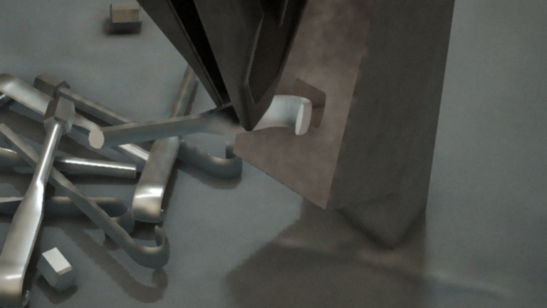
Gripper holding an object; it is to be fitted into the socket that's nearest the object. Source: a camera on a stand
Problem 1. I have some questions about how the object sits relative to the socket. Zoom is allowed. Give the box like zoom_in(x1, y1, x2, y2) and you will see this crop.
zoom_in(160, 10, 380, 230)
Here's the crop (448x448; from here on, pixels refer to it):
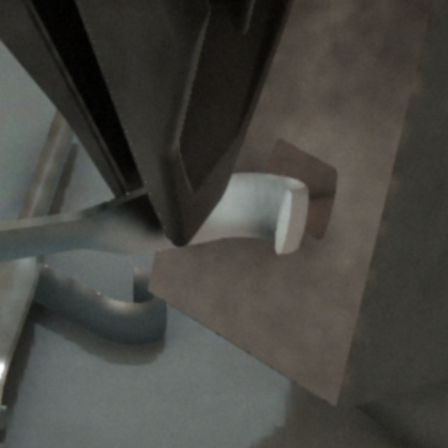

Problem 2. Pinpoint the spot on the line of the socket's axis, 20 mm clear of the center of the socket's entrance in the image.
[211, 206]

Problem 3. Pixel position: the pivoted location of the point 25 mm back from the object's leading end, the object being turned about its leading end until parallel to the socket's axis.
[178, 232]

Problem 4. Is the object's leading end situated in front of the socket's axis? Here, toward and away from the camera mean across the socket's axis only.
no

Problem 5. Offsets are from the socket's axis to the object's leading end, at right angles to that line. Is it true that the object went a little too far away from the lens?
Yes

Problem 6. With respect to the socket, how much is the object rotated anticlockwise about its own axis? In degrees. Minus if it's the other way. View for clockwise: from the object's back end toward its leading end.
8

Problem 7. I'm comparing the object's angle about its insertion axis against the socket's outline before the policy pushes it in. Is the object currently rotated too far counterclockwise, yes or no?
Yes.

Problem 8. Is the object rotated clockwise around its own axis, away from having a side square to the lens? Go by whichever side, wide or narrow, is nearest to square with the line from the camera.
yes

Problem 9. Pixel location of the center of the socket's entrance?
[299, 189]

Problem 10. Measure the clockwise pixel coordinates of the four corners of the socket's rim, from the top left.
[274, 135], [341, 171], [324, 243], [259, 206]

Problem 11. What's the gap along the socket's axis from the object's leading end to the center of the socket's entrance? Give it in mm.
0.6 mm

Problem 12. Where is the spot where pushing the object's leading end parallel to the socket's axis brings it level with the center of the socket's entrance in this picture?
[292, 209]

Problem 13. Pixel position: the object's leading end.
[289, 209]

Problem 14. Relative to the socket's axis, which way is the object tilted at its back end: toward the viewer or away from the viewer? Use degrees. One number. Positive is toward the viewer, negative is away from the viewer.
14

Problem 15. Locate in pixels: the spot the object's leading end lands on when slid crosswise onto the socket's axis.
[296, 189]

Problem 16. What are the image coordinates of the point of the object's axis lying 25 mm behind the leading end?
[206, 222]

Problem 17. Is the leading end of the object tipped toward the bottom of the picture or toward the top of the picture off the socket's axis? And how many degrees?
1° down

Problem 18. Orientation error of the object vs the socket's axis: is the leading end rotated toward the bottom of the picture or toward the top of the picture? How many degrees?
1° down

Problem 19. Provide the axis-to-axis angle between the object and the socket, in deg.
14
